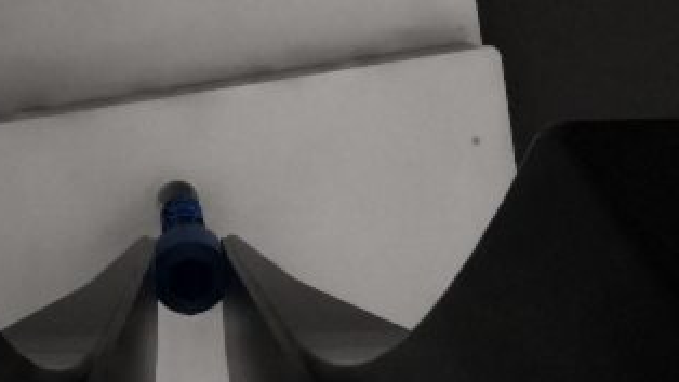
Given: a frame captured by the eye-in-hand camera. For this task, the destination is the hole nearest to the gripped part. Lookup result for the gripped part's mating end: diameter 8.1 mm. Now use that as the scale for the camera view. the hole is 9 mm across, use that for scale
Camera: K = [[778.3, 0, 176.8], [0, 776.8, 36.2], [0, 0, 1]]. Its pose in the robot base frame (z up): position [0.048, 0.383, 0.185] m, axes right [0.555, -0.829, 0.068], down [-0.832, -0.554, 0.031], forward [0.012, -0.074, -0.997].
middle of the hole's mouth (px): [177, 202]
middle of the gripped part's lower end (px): [181, 214]
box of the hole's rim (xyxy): [156, 181, 198, 222]
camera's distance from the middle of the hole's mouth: 17.0 cm
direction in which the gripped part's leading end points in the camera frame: [-0.05, -0.14, 0.99]
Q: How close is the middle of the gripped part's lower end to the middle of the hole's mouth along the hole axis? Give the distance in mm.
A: Can't tell exactly when looking along the axis: roughly 8 to 26 mm. A side view would settle it.
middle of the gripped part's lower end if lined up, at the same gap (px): [182, 219]
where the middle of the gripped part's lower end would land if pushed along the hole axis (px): [176, 196]
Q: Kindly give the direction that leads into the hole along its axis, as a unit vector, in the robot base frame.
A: [0.00, 0.00, -1.00]
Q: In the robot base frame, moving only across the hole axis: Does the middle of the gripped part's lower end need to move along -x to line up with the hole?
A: yes
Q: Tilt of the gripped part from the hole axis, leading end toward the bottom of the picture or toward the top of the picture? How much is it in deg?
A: 6.5° up
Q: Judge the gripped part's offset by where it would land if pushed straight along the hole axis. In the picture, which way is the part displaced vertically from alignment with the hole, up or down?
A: Up
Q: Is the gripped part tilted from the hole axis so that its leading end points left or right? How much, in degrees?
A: 1.2° right
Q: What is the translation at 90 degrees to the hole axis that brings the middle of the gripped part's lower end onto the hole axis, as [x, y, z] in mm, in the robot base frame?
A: [-0.8, -0.8, 0.0]
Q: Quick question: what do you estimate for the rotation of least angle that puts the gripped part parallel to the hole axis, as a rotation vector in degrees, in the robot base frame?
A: [-3, 6, 0]
